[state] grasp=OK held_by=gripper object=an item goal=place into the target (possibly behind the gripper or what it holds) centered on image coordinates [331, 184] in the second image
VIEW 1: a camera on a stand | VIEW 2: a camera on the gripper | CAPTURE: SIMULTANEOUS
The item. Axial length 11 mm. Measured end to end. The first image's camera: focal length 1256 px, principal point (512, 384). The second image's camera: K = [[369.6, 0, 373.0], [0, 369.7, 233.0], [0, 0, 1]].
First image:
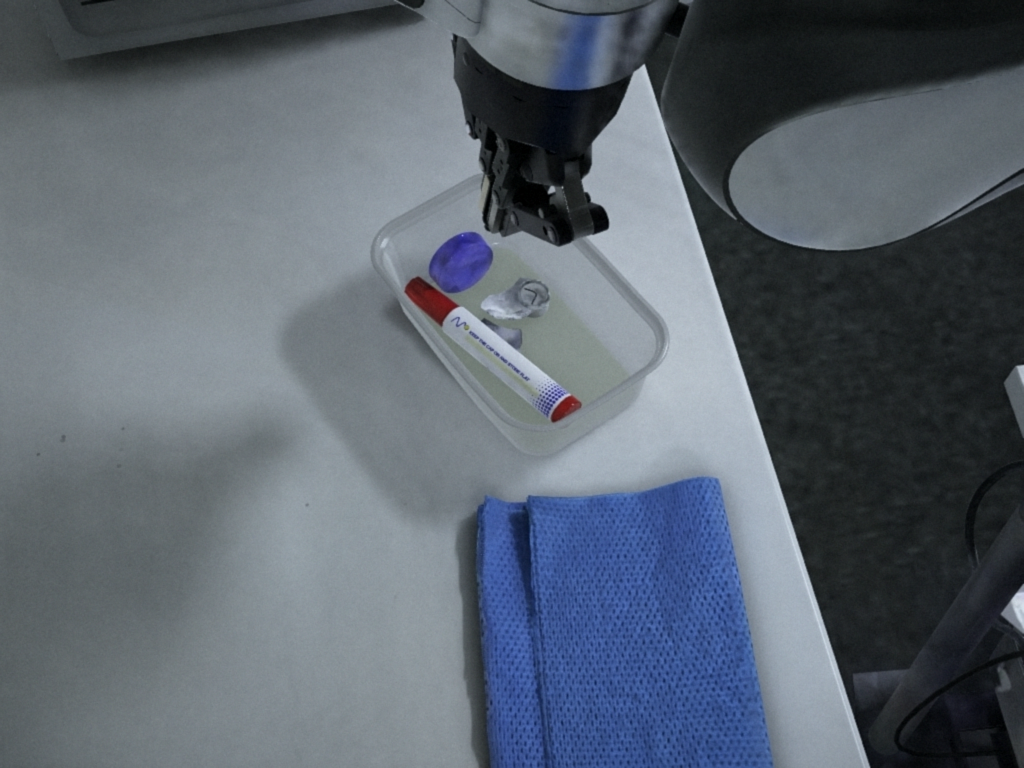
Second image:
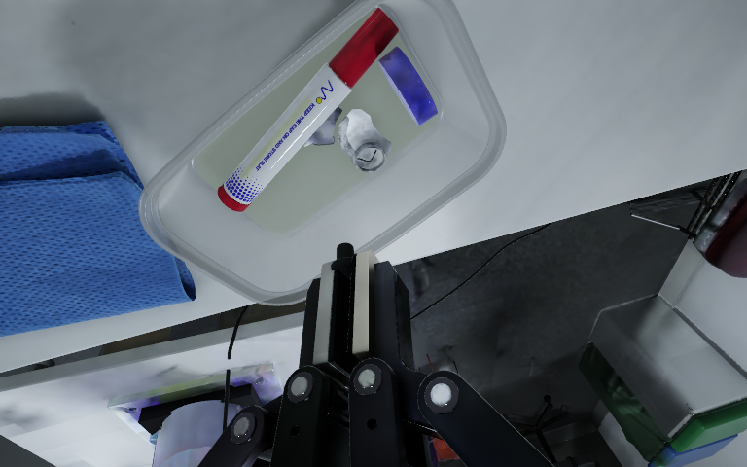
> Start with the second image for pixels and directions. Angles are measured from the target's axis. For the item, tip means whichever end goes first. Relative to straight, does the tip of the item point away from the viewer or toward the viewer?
toward
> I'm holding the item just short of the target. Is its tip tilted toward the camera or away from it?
Toward the camera.
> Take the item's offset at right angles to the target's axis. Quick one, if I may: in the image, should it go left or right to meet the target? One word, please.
right
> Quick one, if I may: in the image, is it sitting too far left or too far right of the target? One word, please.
left
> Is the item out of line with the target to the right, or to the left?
left
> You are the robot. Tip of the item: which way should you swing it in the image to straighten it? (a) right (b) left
b
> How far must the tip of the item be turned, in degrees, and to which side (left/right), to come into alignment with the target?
9 degrees, left
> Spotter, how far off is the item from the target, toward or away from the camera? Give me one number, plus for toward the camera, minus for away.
+11.8 mm
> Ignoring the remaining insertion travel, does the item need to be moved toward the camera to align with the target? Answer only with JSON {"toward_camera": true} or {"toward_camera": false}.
{"toward_camera": false}
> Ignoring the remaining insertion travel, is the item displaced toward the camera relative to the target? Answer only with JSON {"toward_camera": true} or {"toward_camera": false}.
{"toward_camera": true}
